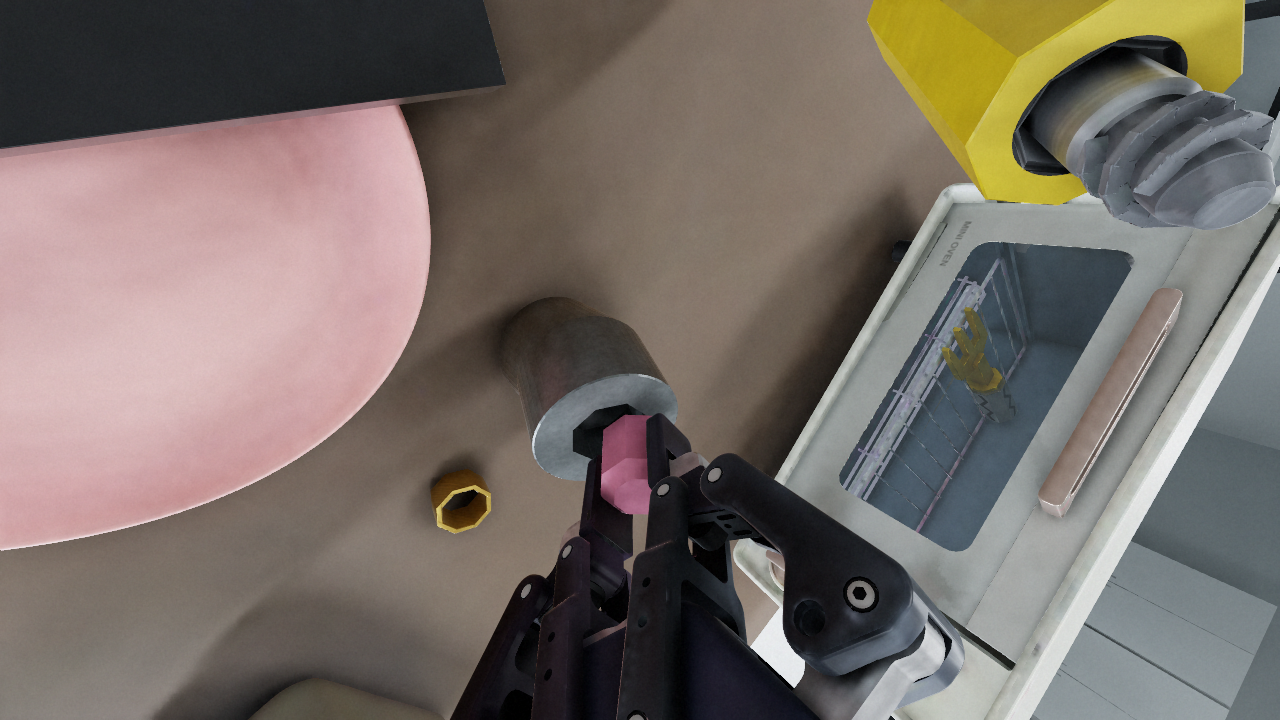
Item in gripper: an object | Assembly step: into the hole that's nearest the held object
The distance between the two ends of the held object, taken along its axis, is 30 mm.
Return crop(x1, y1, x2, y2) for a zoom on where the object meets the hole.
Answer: crop(540, 370, 730, 560)
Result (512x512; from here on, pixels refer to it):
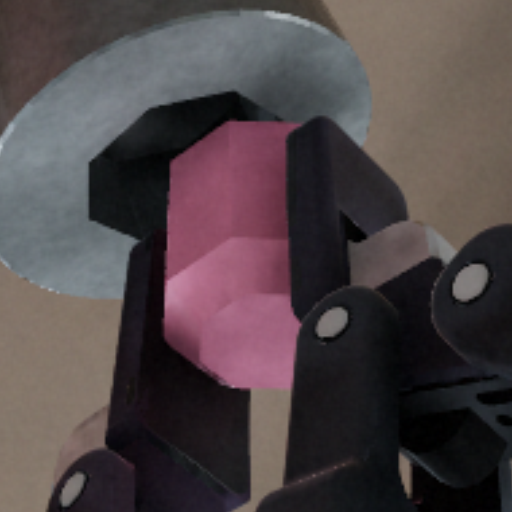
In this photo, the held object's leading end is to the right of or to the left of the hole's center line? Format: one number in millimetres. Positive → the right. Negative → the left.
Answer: 8.9
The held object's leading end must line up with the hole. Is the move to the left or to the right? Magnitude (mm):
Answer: 8.9 mm left
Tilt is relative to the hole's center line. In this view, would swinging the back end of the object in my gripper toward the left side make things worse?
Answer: Yes
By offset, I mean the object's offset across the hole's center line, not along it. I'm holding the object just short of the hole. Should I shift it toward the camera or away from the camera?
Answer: I should shift it toward the camera.
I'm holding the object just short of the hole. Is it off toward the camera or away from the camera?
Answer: It's off away from the camera.
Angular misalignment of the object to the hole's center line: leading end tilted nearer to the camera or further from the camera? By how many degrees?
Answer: 15 degrees further
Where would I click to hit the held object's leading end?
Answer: [259, 191]
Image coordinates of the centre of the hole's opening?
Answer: [187, 169]
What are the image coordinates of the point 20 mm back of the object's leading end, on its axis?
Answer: [265, 287]
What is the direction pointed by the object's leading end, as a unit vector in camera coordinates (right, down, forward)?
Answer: [-0.05, -0.51, 0.86]
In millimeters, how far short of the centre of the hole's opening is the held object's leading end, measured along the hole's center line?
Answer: 7.3 mm
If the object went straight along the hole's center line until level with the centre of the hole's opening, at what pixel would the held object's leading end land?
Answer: [243, 157]
